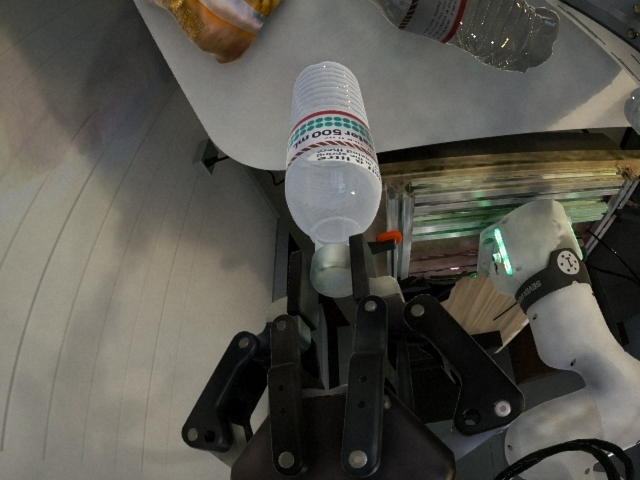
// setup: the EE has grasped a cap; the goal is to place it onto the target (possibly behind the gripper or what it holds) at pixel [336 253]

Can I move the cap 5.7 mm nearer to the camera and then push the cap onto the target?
Not yet. That move goes the wrong way. Swing the cap's rear end 4° to the right and 13° further from the camera, pivoting on its leading end. Move the cap 5.7 mm further from the camera. Then push it straight on.

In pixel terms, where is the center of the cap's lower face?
(337, 262)

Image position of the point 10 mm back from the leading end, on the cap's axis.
(336, 276)

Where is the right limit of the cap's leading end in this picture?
(363, 262)

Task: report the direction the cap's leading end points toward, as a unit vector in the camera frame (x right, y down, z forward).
[0.06, -0.67, 0.74]

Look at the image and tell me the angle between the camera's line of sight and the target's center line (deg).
57°

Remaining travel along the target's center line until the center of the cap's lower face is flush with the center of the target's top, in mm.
9.3 mm

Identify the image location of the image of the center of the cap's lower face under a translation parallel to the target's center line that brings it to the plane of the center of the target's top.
(336, 247)
